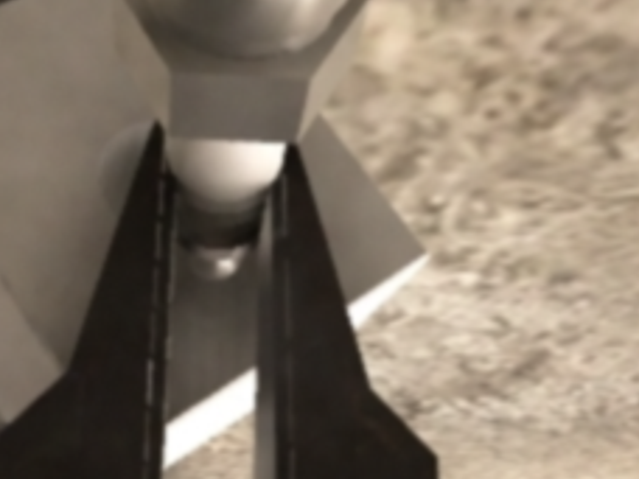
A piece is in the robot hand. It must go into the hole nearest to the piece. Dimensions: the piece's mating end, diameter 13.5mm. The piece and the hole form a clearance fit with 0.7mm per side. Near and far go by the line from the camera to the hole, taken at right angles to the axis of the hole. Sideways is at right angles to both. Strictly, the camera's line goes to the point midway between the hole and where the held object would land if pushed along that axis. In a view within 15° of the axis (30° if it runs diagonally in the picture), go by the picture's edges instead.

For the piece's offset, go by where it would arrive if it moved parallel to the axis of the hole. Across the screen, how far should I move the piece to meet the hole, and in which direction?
8.8 mm to the left
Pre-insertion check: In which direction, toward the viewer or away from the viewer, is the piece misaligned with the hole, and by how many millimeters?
Toward the viewer, 7.9 mm
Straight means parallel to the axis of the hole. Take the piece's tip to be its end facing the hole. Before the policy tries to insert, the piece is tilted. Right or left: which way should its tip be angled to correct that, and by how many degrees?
Left, 10.5 degrees
